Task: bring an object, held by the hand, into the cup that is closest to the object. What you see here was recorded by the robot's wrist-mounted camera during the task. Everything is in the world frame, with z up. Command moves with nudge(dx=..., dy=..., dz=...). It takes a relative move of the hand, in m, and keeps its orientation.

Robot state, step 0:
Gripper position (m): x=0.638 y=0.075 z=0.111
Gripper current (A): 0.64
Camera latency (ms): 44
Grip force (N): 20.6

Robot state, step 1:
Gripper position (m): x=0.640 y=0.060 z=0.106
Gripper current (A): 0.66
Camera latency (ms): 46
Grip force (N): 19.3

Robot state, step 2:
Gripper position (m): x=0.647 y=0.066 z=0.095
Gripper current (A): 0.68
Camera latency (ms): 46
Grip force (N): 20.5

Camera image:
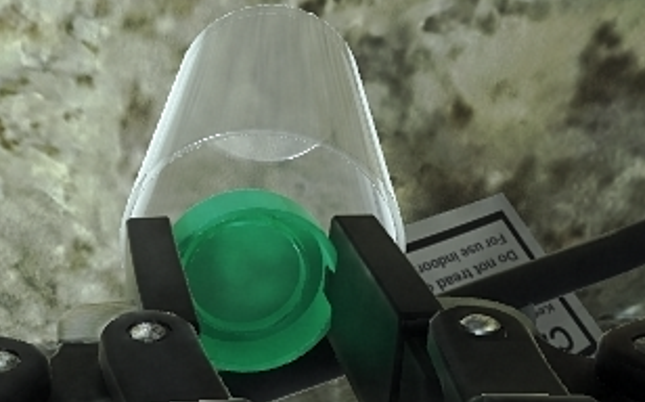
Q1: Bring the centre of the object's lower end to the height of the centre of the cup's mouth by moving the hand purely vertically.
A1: nudge(dx=0.000, dy=0.000, dz=-0.016)
